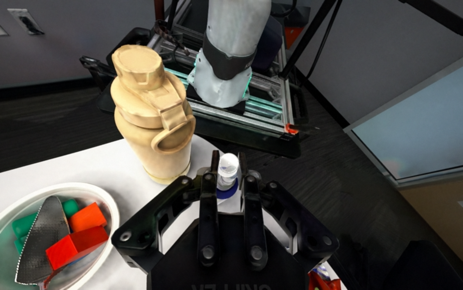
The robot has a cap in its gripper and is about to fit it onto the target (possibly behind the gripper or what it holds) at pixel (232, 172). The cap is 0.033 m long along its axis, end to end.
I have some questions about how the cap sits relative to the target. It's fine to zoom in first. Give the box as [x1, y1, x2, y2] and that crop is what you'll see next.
[180, 120, 280, 220]
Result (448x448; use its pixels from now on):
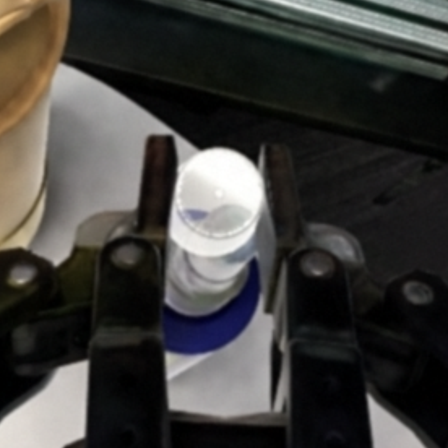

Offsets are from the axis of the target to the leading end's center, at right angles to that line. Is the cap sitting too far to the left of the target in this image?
Yes

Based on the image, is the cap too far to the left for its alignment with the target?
Yes

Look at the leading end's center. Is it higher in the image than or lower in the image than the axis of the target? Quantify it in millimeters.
5.7 mm higher

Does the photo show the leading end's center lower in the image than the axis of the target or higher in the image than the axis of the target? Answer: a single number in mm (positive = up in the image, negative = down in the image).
5.7

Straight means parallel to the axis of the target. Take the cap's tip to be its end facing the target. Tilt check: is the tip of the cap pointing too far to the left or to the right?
right

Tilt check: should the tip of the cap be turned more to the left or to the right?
left

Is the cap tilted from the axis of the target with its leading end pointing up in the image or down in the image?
up

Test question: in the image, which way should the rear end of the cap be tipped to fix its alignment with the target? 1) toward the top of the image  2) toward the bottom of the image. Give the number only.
1
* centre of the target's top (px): (233, 233)
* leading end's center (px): (210, 205)
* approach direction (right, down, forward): [-0.27, 0.45, 0.85]
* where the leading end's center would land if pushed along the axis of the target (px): (206, 210)
